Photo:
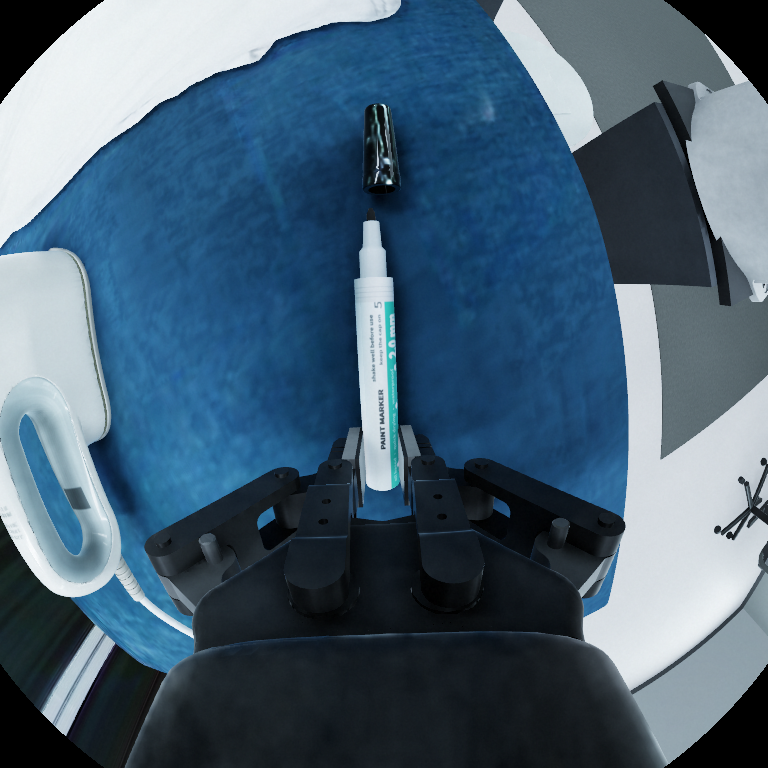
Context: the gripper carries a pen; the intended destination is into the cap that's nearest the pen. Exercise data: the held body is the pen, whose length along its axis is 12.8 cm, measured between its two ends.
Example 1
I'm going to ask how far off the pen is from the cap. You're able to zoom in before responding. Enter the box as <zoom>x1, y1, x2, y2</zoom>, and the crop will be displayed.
<zoom>290, 160, 420, 290</zoom>
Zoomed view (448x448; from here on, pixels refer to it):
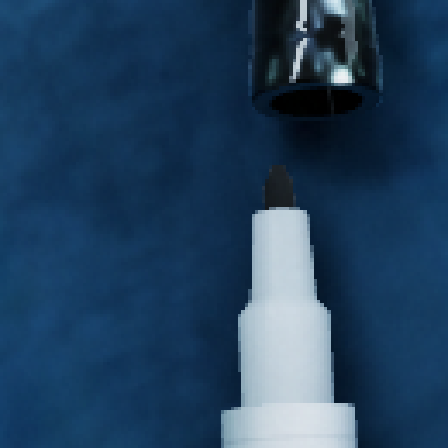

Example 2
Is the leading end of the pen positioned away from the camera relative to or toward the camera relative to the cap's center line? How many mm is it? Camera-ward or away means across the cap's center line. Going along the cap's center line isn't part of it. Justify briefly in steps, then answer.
Leading end at (278, 166), cap at (316, 102)
Gap along the axis ≈ 8.0 mm
Pushed straight in, it lands at (275, 108)
Its miss has a component of 4.1 px away from the camera
Scale that way ≈ 2.49 px/mm
Offset = 4.1 / 2.49 = 1.6 mm
So: Away, 1.6 mm

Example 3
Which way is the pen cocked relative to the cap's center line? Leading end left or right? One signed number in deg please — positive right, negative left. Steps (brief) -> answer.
Leading end at (278, 166)
30 mm back along its center line: (287, 397)
If it were straight, that would be at (289, 397)
The difference has a component of 1.6 px left
At about 8.13 px/mm, that's 1.6 / 8.13 = 0.2 mm
Its rear end leans asin(0.2 / 30) = 0° that way
So: 0

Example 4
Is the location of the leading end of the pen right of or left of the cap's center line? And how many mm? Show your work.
Leading end at (278, 166), cap at (316, 102)
Gap along the axis ≈ 8.0 mm
Pushed straight in, it lands at (275, 108)
Its miss has a component of 41.7 px left
Scale that way ≈ 8.05 px/mm
Offset = 41.7 / 8.05 = 5.2 mm
So: Left, 5.2 mm

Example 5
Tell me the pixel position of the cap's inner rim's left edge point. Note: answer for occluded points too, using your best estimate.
(269, 104)

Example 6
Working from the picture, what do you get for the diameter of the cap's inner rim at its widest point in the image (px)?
93 px

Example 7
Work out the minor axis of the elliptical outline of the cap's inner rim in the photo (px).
29 px

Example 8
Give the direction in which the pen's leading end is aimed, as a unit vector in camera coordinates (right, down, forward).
[-0.04, -0.97, -0.23]

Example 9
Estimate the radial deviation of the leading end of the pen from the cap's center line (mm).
5.4 mm
